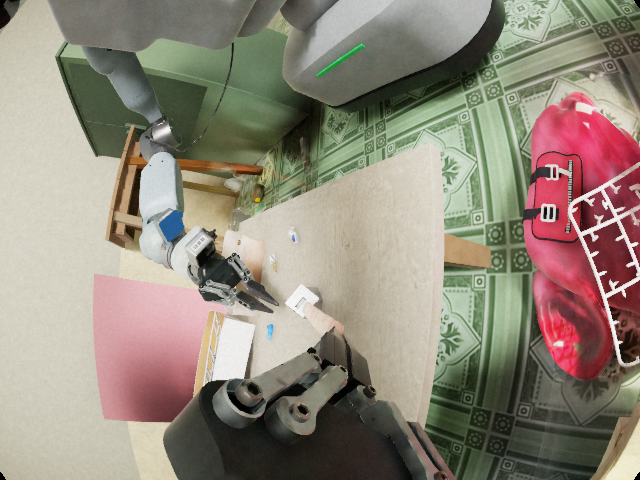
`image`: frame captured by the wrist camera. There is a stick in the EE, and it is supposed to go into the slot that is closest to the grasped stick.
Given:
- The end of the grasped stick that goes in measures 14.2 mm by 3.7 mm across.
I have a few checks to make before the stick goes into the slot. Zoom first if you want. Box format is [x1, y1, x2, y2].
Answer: [270, 240, 370, 340]
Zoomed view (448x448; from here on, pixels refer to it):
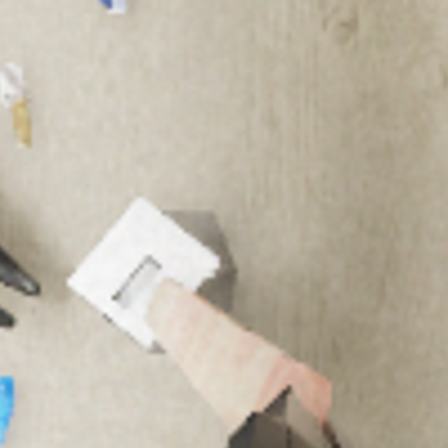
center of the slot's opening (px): [137, 282]
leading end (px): [158, 299]
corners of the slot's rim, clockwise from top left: [147, 253], [163, 266], [126, 310], [110, 298]
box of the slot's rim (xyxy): [110, 253, 163, 310]
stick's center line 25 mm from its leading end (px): [168, 309]
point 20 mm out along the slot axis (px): [136, 272]
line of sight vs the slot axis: 7°
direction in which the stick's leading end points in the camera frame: [-0.15, 0.15, 0.98]
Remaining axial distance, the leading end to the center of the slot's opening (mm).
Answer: Unclear when looking along the axis: probably 0 to 20 mm. A side view would help.
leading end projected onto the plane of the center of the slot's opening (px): [158, 300]
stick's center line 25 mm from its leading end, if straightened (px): [158, 288]
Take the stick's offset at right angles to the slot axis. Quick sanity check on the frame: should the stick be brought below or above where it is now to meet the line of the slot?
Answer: Above
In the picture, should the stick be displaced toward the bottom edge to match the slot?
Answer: No
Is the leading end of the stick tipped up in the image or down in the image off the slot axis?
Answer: up
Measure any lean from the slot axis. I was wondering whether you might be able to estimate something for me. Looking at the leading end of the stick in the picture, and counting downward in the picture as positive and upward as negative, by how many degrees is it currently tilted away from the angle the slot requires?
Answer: -12°
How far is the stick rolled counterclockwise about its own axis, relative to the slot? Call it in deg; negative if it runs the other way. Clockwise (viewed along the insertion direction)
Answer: 16
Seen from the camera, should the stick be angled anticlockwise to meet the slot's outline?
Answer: No
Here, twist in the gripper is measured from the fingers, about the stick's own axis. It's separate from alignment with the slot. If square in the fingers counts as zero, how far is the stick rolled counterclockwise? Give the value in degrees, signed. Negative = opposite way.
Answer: 14
